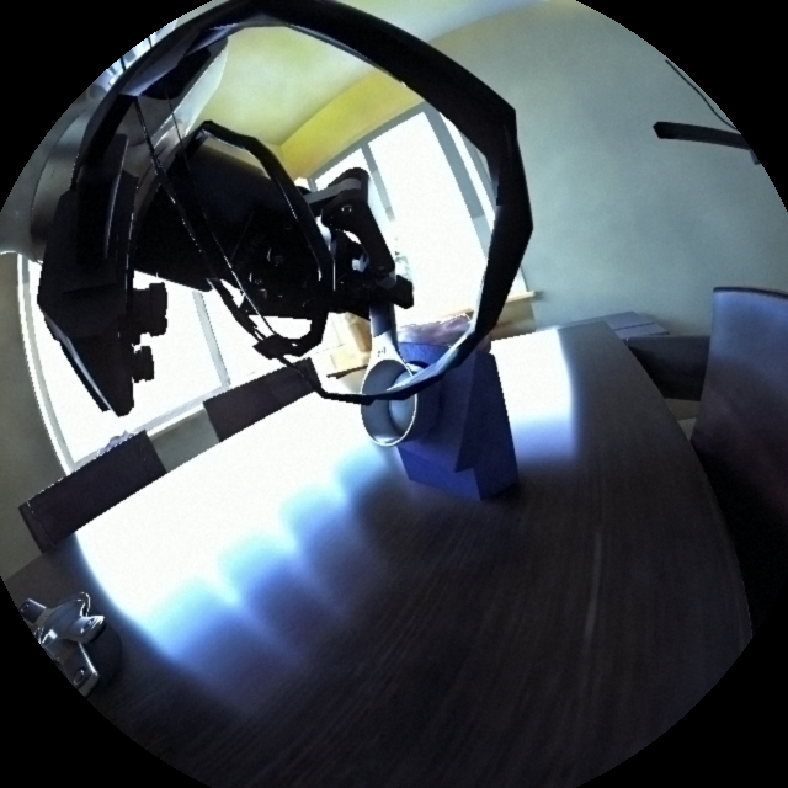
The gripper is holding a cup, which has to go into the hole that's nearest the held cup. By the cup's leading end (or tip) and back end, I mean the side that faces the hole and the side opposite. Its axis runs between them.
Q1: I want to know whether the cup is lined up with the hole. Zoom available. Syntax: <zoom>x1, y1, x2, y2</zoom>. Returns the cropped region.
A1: <zoom>330, 350, 480, 500</zoom>
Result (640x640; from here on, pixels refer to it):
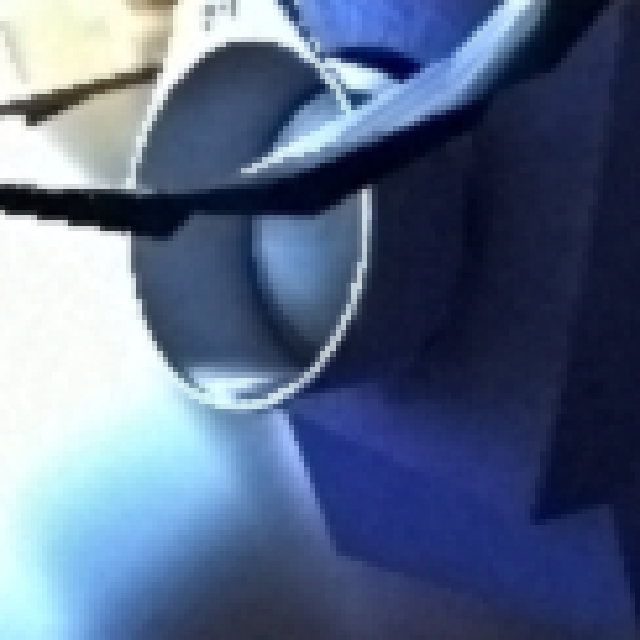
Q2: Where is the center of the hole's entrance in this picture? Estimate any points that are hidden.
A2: (353, 210)
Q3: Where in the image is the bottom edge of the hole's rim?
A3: (351, 374)
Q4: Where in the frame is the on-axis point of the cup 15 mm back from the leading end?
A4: (280, 223)
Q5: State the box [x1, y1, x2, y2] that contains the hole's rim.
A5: [245, 46, 483, 375]
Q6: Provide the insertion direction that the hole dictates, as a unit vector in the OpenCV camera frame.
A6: [0.74, 0.02, 0.67]
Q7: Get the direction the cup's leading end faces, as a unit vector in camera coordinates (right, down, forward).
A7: [0.75, 0.06, 0.66]
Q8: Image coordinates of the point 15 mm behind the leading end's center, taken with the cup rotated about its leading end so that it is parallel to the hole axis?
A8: (281, 227)
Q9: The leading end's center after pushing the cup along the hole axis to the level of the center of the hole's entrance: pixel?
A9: (356, 227)
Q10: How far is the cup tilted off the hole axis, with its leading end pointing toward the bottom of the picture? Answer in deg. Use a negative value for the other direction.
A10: 2
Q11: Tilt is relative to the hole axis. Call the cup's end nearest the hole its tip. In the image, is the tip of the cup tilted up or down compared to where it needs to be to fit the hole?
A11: down
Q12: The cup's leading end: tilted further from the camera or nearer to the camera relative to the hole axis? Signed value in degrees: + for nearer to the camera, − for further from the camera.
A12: 1
